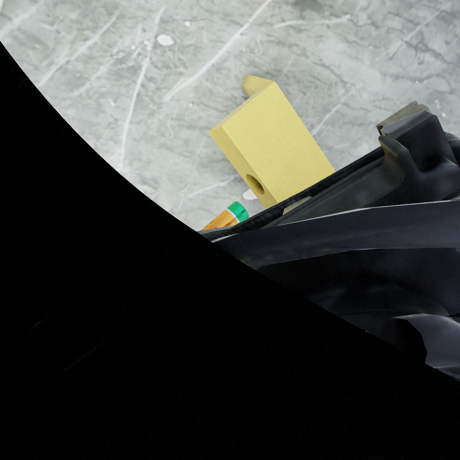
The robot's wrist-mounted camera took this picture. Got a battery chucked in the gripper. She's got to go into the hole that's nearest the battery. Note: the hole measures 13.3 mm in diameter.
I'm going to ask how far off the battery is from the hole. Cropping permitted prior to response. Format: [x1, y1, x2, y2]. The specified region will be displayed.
[210, 140, 340, 270]
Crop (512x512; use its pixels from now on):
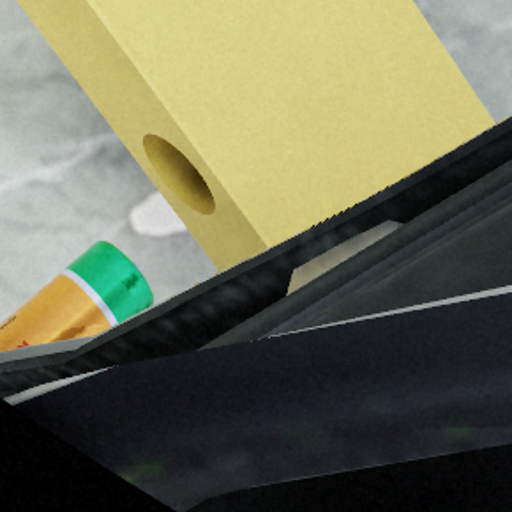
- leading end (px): x=134, y=265
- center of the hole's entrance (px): x=178, y=174
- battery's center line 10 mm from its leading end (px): x=71, y=319
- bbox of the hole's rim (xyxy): [143, 133, 215, 215]
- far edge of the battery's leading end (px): x=125, y=272
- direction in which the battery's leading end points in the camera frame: [0.74, -0.64, 0.20]
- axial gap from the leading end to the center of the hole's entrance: 16 mm
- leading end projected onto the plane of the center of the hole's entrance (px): x=231, y=178
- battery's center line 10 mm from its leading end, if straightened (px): x=72, y=320
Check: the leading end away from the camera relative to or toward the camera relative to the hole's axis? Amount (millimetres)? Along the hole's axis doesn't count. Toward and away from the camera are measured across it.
14 mm toward
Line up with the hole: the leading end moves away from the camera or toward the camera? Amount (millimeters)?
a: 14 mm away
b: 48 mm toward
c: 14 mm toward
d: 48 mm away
a
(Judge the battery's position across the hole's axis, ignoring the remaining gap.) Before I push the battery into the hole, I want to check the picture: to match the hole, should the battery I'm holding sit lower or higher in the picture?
higher
